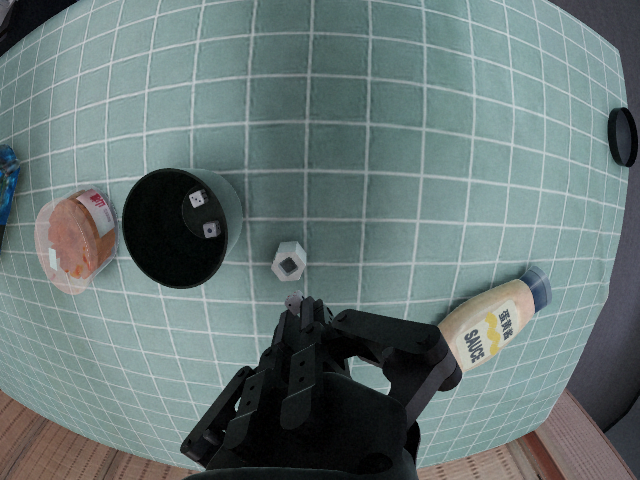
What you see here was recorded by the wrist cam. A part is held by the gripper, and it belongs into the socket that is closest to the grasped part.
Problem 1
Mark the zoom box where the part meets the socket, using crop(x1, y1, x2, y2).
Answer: crop(240, 230, 340, 330)
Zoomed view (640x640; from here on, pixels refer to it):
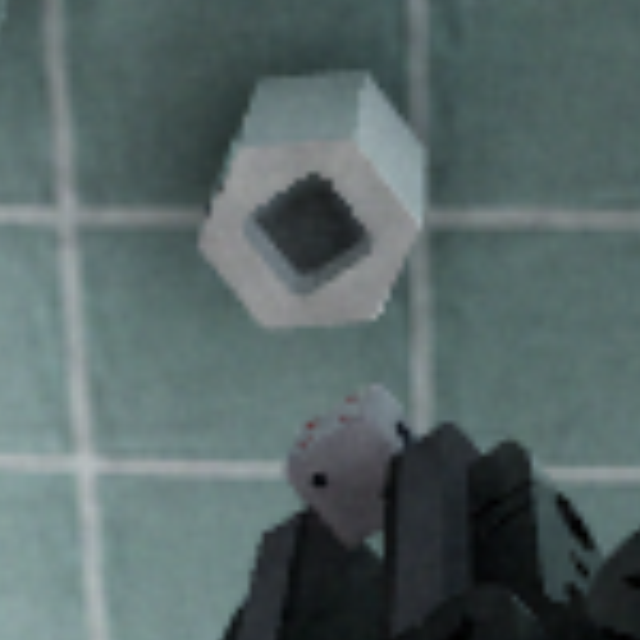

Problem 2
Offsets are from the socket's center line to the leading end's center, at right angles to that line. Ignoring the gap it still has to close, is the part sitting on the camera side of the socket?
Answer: No

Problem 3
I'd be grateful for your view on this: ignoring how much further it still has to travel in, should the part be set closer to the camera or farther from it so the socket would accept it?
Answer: closer

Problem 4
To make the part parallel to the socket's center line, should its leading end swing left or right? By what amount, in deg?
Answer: Left, 4°
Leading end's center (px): (366, 443)
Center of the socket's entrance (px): (307, 236)
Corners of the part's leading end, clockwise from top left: (291, 428), (379, 373), (441, 458), (353, 511)
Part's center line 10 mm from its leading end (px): (355, 482)
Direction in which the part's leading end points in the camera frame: [0.03, -0.19, 0.98]
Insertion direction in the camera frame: [-0.03, -0.27, 0.96]
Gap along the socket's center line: 0.0282 m
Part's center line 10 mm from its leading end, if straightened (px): (362, 491)
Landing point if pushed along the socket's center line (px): (375, 331)
